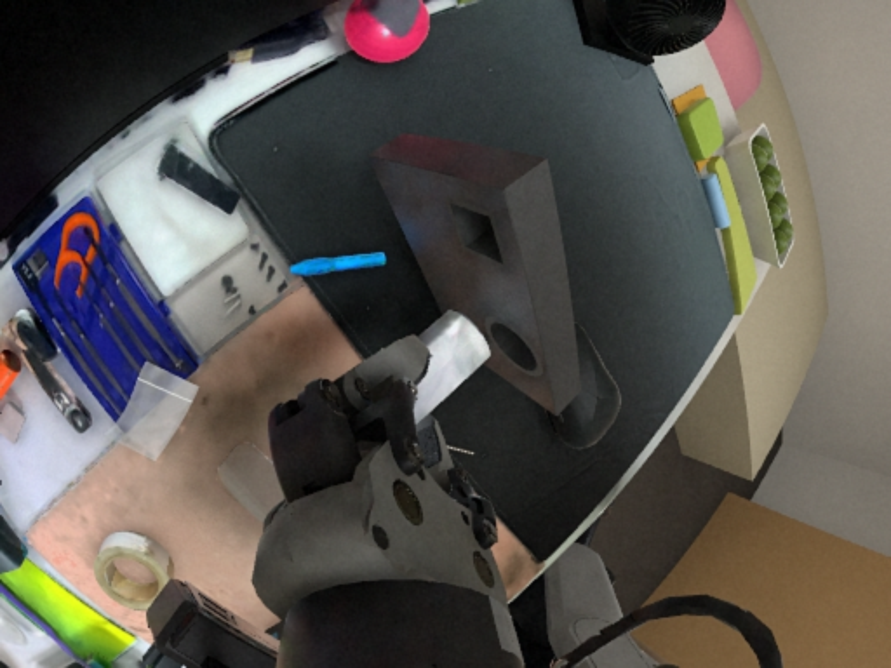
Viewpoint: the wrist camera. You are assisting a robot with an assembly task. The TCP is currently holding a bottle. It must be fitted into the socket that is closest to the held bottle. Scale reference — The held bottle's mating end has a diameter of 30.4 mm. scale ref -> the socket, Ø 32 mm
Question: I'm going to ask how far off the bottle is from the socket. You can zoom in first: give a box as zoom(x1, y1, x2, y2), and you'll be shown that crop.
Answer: zoom(440, 220, 630, 410)
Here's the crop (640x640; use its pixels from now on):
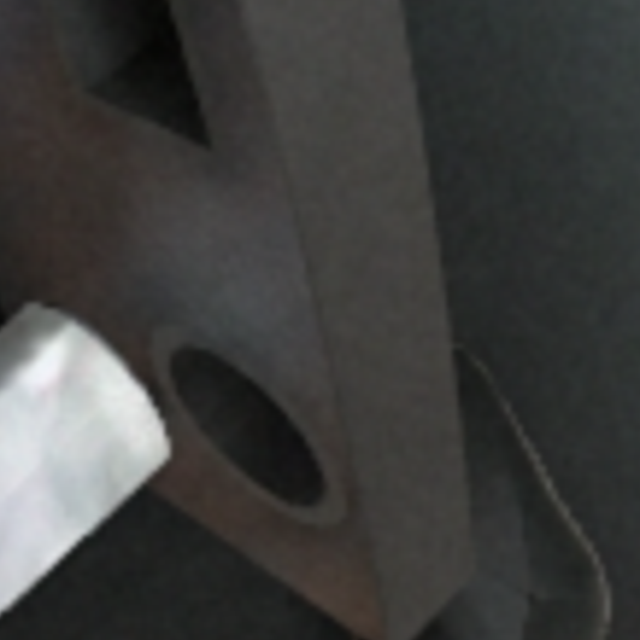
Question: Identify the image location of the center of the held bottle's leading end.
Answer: [104, 373]
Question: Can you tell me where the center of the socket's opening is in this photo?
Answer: [245, 428]
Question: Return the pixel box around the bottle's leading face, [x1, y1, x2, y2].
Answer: [37, 298, 172, 446]
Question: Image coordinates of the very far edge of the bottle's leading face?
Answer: [86, 395]
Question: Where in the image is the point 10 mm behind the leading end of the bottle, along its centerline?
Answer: [55, 417]
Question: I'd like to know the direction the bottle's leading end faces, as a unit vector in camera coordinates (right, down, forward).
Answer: [0.73, -0.64, 0.26]
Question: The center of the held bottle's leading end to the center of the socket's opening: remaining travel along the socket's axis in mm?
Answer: 10.8 mm
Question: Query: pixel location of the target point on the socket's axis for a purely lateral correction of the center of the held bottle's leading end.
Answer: [195, 475]
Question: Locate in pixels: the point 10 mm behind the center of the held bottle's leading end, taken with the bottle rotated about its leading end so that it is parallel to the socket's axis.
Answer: [55, 417]
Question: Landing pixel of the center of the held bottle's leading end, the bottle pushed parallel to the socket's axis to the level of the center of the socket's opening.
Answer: [155, 327]
